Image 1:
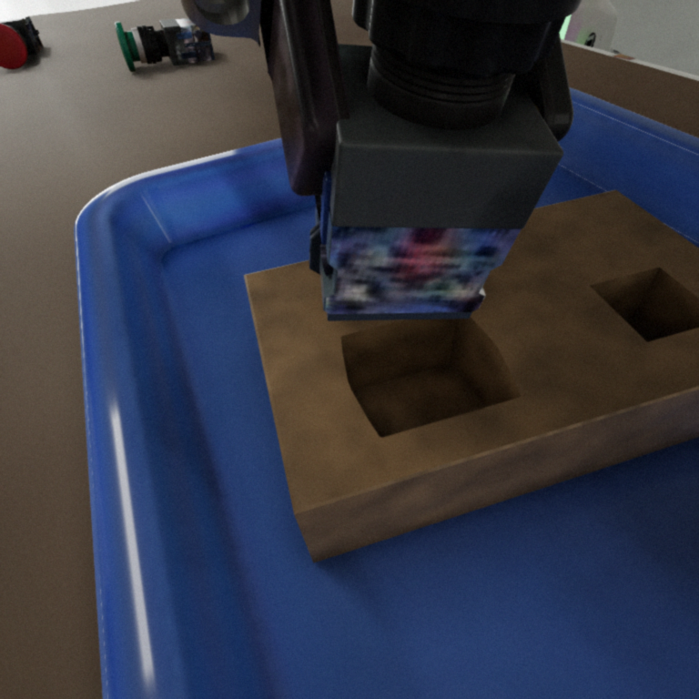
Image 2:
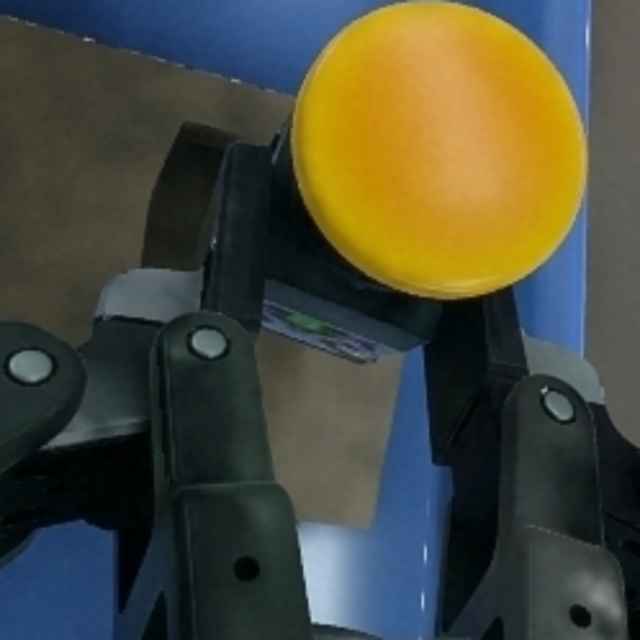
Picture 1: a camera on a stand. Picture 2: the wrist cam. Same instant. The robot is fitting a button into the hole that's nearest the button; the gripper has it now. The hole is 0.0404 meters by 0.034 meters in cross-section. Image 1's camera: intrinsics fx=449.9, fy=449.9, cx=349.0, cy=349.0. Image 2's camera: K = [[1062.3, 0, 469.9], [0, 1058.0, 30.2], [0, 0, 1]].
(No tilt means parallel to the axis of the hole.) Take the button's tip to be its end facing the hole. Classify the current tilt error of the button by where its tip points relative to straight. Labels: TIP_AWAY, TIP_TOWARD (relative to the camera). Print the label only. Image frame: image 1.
TIP_AWAY
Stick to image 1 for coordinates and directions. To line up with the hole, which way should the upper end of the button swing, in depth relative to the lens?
Away from the lens
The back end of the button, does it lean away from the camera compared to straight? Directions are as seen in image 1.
No
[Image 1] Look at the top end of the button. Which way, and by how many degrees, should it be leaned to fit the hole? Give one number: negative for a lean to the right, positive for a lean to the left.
+11°
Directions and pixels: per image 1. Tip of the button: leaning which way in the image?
Left
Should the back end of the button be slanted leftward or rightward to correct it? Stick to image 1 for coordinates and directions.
It should be slanted leftward.
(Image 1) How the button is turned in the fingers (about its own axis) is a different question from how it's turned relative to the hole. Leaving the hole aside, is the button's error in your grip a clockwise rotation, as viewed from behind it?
Yes
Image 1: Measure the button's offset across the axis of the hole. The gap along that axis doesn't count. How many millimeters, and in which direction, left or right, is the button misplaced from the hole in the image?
9.2 mm, left
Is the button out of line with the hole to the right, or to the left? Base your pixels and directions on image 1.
left
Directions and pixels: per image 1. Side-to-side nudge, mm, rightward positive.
9.2 mm
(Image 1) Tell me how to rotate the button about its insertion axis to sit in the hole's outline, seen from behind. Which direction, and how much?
Counterclockwise, 10 degrees
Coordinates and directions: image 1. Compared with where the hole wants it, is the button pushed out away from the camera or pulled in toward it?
Pushed out
